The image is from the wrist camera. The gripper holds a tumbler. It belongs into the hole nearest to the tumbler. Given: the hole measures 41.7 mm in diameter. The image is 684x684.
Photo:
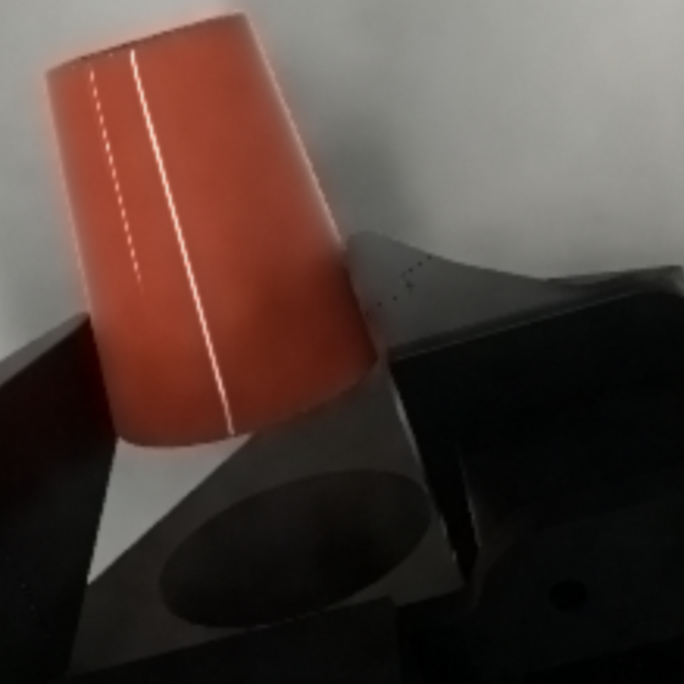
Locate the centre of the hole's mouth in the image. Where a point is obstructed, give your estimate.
[294, 541]

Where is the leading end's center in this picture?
[248, 384]

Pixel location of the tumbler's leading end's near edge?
[263, 429]

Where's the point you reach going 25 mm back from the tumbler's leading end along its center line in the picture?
[200, 223]

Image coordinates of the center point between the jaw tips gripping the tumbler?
[236, 290]

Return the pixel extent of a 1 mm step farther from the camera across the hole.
3.1

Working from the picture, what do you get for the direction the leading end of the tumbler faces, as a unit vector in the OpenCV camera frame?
[0.28, 0.96, 0.06]

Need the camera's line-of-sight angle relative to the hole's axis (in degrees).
64.8

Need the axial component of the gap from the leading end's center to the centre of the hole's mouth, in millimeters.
23.7

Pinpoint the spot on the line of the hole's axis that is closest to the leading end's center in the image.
[247, 390]

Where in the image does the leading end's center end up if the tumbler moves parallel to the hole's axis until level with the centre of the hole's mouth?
[295, 533]

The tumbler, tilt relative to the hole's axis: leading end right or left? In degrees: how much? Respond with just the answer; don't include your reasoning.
0.5° left

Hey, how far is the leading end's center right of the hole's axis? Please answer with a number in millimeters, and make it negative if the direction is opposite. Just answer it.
+0.5

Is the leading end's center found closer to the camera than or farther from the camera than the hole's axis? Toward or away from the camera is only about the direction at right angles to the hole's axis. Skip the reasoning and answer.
Farther
